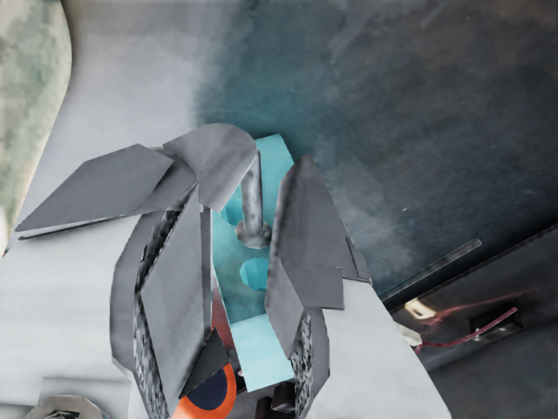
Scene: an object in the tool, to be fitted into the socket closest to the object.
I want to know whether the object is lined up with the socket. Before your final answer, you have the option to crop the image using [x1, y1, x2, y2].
[150, 150, 340, 340]
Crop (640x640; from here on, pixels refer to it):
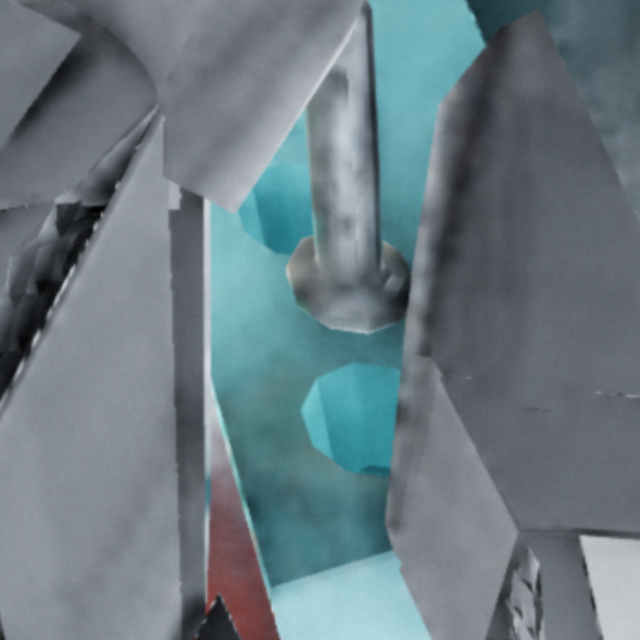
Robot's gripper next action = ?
Tilt the object's tail end 4.3 degrees left and 7.8 degrees toward the camera, pivoting on its leading end. Then guide it straight in.
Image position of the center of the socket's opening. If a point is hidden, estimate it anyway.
(371, 418)
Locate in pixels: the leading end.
(351, 291)
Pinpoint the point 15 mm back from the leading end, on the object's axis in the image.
(339, 91)
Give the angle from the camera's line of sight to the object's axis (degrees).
46.0 degrees
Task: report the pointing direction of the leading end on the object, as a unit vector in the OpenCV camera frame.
[0.01, 0.75, 0.66]
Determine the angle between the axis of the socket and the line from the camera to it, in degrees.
34.1 degrees
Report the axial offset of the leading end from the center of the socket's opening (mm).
13.6 mm
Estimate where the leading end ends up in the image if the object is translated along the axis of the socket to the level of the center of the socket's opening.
(372, 419)
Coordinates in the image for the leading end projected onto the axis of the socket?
(350, 290)
